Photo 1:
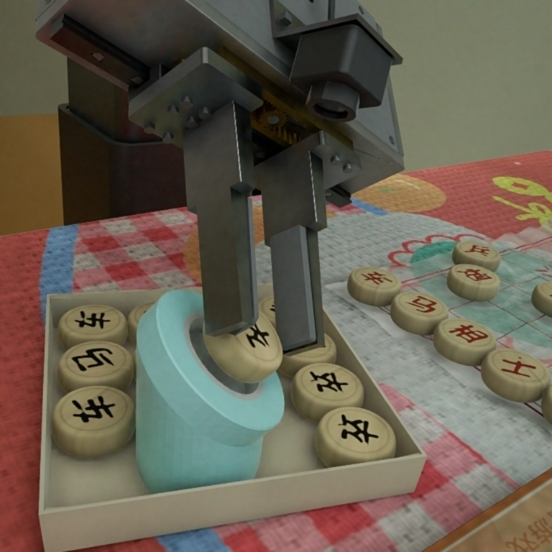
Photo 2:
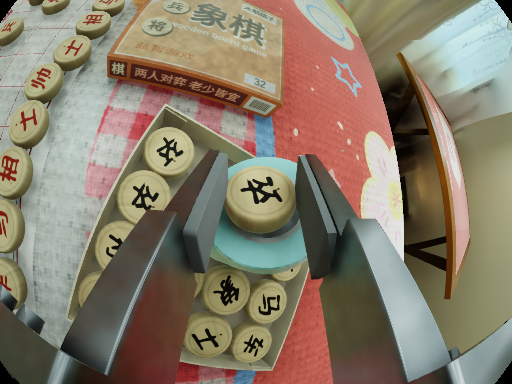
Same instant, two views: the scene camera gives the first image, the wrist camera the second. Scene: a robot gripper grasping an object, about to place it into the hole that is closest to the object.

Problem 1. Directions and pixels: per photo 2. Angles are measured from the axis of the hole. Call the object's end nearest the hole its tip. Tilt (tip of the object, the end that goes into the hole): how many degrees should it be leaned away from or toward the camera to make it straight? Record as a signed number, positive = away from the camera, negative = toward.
5.0°
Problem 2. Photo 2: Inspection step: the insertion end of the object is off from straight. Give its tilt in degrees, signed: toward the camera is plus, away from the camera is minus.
5.0°
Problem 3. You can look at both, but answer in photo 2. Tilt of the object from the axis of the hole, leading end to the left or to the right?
left
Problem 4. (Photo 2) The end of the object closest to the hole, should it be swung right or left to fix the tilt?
It should be swung right.
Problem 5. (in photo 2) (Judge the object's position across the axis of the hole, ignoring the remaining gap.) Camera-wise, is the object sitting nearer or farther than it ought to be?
nearer
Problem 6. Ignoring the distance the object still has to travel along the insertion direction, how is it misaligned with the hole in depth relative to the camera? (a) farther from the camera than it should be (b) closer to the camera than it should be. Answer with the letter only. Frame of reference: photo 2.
b
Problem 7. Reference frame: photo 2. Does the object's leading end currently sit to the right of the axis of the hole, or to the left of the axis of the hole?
left
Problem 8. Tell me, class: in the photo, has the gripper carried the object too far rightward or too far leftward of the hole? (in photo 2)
It has carried it too far leftward.
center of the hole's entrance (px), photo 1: [224, 355]
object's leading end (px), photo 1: [231, 349]
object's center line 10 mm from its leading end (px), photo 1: [252, 333]
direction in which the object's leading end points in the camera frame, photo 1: [-0.69, 0.59, 0.42]
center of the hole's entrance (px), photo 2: [266, 204]
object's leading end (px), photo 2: [259, 206]
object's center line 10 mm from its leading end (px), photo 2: [260, 190]
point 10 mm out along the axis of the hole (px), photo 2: [266, 191]
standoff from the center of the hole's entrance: 1 mm
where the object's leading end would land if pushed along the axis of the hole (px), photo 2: [259, 207]
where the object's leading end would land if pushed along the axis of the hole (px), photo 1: [228, 352]
